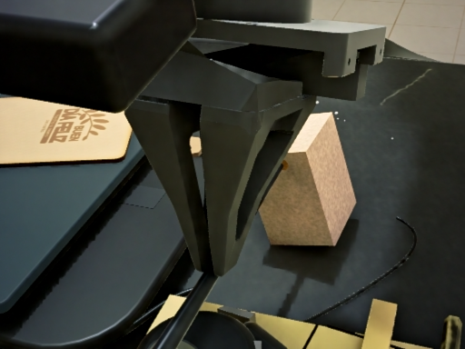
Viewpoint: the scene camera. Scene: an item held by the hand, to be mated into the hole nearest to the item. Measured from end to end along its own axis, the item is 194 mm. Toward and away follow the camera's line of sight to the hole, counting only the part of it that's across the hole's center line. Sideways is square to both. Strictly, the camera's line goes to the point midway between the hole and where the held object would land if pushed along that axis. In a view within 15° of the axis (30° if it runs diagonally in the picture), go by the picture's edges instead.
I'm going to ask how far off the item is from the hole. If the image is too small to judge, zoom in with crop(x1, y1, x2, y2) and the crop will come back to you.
crop(240, 130, 340, 230)
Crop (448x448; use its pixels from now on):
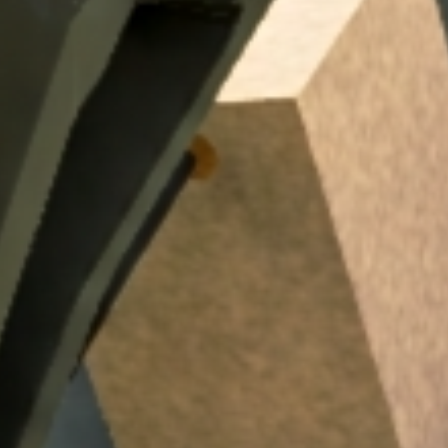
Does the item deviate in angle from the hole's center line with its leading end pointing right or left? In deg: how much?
Left, 1.2°
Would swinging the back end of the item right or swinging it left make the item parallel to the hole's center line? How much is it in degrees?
Left, 1.2°
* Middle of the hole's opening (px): (191, 156)
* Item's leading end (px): (182, 160)
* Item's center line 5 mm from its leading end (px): (165, 185)
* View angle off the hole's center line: 39.3°
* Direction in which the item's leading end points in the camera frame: [0.42, -0.56, 0.71]
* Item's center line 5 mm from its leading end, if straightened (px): (165, 184)
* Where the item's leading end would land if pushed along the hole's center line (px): (186, 154)
